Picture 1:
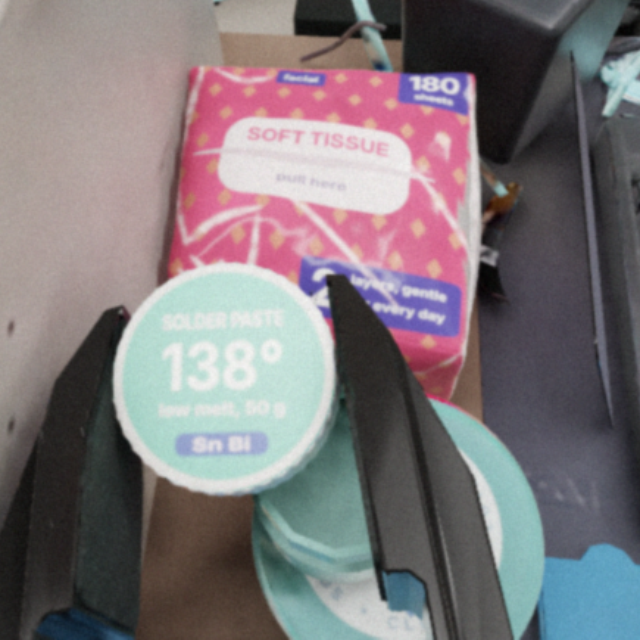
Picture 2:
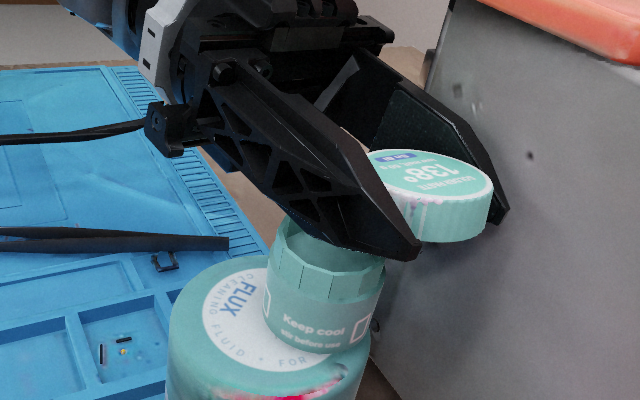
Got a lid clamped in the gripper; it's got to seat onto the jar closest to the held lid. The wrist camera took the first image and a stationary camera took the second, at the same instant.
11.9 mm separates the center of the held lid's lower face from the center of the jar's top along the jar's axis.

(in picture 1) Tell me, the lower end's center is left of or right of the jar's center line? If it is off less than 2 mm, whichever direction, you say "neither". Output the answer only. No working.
left

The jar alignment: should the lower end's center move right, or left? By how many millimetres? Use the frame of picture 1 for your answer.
right, 16.8 mm

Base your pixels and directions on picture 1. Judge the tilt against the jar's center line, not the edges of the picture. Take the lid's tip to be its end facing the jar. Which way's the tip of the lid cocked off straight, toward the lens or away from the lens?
Away

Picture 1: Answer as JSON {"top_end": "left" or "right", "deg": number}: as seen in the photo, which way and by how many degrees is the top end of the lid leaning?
{"top_end": "left", "deg": 5}

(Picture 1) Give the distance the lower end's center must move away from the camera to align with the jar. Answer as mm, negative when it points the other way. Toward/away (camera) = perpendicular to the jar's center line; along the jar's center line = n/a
-13.4

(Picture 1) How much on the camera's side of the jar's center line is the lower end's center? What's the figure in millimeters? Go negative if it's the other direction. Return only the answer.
-13.4

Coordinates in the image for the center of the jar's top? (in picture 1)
(340, 461)

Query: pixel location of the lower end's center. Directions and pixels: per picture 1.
(234, 382)

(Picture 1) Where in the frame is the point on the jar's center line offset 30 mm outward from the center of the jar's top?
(343, 410)

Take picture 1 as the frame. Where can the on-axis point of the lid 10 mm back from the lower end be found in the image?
(224, 373)

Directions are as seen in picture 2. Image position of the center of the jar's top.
(333, 238)

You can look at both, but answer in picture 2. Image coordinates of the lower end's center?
(416, 211)

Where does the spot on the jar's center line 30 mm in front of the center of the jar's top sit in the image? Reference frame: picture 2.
(355, 148)

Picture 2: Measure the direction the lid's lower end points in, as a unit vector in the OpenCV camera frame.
[-0.11, 0.91, 0.39]

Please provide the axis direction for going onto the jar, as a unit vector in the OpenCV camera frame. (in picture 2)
[-0.18, 0.81, 0.56]

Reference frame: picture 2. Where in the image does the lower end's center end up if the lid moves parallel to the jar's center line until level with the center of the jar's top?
(406, 244)

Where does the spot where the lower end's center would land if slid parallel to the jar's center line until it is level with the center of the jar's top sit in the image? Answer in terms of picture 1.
(241, 404)
